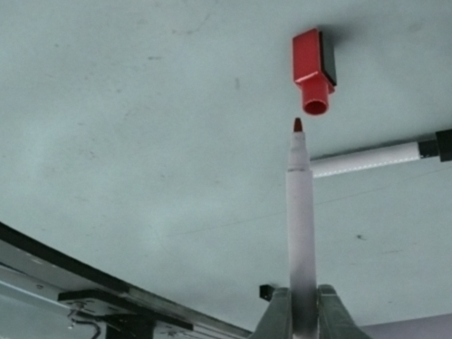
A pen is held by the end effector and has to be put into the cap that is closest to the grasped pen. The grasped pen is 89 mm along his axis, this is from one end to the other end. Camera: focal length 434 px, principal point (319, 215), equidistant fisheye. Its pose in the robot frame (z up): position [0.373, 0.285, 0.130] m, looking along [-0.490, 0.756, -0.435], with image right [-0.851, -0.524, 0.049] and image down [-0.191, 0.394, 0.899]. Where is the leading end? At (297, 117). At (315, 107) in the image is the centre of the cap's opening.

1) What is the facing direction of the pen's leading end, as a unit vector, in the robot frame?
[0.26, -0.43, -0.86]
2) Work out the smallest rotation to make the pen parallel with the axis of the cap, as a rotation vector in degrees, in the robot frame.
[26, 15, 0]
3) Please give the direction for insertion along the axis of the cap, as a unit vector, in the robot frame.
[0.00, 0.00, -1.00]
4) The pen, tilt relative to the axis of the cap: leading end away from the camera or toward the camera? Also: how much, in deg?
Toward, 30 degrees
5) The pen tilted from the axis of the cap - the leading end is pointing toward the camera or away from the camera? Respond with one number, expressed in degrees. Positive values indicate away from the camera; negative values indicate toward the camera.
-30
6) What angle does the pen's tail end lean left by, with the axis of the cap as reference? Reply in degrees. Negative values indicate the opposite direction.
1
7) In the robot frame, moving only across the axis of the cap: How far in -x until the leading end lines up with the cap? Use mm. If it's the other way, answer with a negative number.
5
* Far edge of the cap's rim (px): (315, 114)
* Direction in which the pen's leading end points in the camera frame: [-0.03, -1.00, -0.08]
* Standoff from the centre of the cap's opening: 4 mm
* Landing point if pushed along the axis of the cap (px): (297, 109)
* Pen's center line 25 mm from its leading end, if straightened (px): (299, 181)
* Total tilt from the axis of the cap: 30 degrees
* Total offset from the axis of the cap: 6 mm
